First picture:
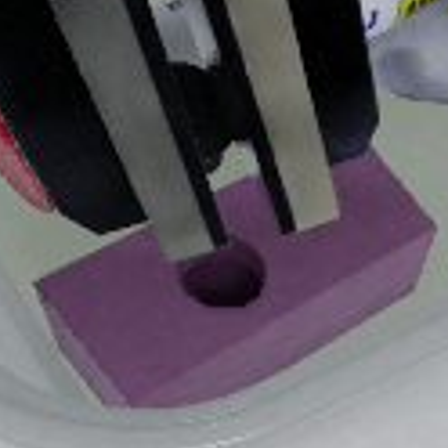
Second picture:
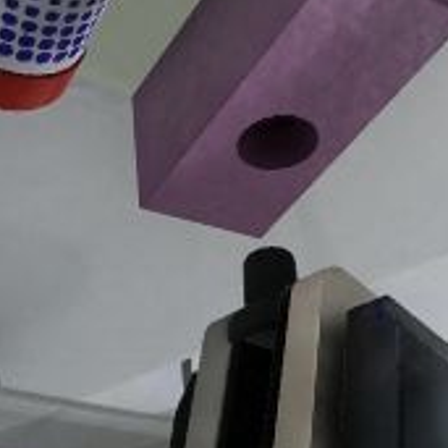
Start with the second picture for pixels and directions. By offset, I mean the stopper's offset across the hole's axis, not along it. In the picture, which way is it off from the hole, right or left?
left
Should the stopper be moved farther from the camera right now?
Yes
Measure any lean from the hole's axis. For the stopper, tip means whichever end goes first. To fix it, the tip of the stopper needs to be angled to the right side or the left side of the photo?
It needs to be angled to the left side.
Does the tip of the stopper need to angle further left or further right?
Further left
